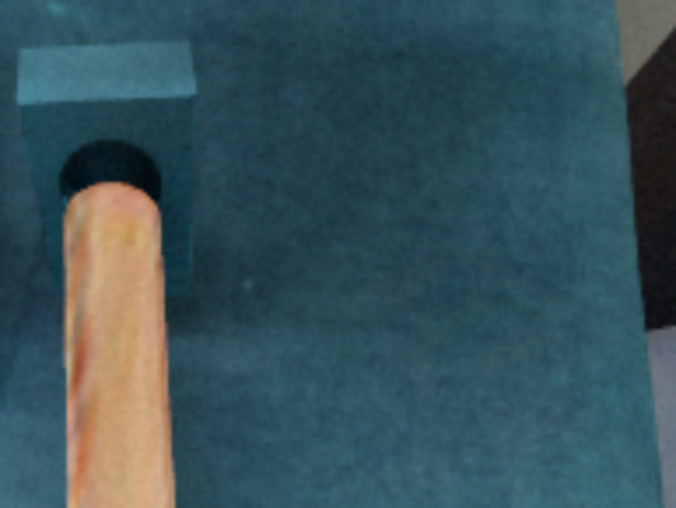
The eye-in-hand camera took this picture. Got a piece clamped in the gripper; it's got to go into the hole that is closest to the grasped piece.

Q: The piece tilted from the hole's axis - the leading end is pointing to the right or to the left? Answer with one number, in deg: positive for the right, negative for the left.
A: 0
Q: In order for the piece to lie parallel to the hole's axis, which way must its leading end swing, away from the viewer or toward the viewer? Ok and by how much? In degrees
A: 12° away
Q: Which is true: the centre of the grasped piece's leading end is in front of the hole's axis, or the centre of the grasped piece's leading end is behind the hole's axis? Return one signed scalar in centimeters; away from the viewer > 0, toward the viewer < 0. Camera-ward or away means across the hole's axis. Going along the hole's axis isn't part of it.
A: -0.17
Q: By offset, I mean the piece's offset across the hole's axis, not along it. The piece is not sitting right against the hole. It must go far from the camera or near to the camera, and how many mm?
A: Far from the camera, by 1.7 mm.
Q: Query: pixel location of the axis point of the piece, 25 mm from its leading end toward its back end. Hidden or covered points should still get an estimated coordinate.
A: [114, 293]
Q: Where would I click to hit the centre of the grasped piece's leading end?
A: [112, 214]
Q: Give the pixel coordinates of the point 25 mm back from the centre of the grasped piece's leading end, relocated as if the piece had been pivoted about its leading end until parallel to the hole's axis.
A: [114, 280]
